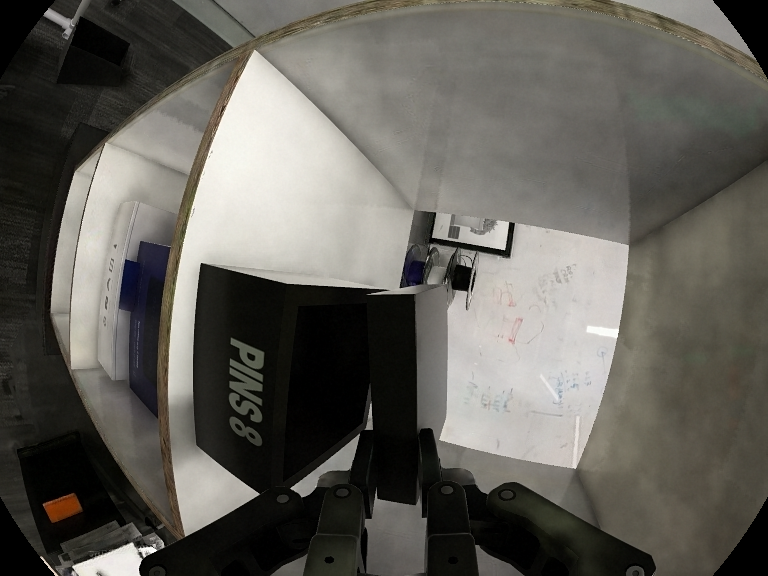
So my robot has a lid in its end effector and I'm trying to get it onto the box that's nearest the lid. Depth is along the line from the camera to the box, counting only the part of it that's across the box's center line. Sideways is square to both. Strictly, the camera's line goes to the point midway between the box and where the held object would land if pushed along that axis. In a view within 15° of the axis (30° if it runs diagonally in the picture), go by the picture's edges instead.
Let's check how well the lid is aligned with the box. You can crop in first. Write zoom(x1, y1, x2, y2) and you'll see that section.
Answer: zoom(130, 106, 600, 576)
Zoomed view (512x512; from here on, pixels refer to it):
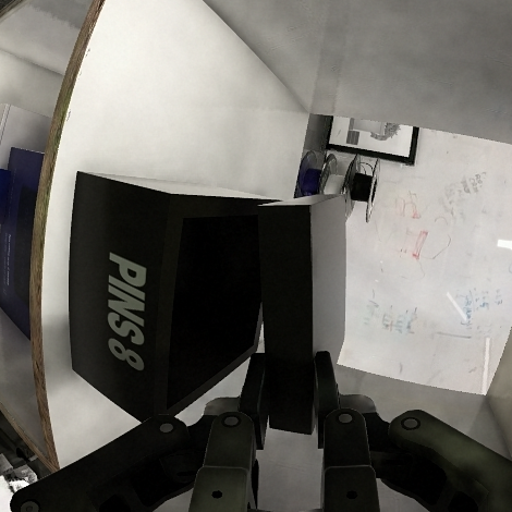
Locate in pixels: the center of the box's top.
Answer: (227, 301)
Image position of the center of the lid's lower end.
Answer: (298, 294)
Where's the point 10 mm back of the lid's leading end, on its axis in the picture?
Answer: (317, 295)
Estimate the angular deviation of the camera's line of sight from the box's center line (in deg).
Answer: 64.4
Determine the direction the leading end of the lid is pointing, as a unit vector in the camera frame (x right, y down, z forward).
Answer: [-0.94, 0.02, 0.33]
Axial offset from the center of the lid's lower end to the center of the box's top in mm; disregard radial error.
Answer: 25.1 mm
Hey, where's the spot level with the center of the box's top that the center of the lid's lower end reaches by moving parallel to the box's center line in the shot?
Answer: (255, 281)
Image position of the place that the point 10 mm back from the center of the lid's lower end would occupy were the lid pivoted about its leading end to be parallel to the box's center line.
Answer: (316, 299)
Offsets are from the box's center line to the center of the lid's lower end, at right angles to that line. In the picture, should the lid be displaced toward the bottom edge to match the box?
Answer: Yes
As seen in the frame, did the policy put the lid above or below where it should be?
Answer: Above
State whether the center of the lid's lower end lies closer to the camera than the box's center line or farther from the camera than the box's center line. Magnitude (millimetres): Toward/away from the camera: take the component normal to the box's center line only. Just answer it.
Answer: 24.8 mm farther
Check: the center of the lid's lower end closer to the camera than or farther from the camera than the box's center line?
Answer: farther
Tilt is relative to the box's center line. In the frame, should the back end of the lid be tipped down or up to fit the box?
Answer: down
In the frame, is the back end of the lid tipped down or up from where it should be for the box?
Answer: up
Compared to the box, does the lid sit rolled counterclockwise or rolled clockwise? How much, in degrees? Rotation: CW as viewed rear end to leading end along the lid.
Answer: 4.1° counterclockwise
